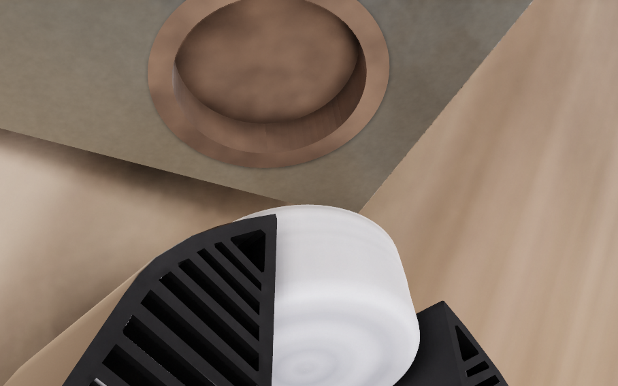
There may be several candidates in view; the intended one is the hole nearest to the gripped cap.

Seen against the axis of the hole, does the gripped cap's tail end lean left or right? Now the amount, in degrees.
3° right
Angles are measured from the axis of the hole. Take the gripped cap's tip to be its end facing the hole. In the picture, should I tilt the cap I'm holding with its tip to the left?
No
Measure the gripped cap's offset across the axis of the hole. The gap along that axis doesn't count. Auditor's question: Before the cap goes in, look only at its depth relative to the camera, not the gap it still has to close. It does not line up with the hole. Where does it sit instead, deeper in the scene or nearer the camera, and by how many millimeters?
Deeper in the scene, 7.9 mm
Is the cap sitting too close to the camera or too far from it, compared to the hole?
Too far
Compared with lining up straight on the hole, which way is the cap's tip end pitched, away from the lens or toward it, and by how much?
Away from the lens, 5°
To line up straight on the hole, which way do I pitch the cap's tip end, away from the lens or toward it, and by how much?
Toward the lens, 5°
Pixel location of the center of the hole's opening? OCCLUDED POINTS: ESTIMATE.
[270, 83]
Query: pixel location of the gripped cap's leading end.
[290, 285]
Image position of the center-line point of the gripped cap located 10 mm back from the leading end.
[301, 344]
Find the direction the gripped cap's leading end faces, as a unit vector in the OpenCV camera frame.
[-0.16, -0.70, 0.70]
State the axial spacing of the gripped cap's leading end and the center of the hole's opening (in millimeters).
34.9
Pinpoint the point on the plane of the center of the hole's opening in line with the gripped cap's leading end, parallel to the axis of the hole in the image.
[273, 119]
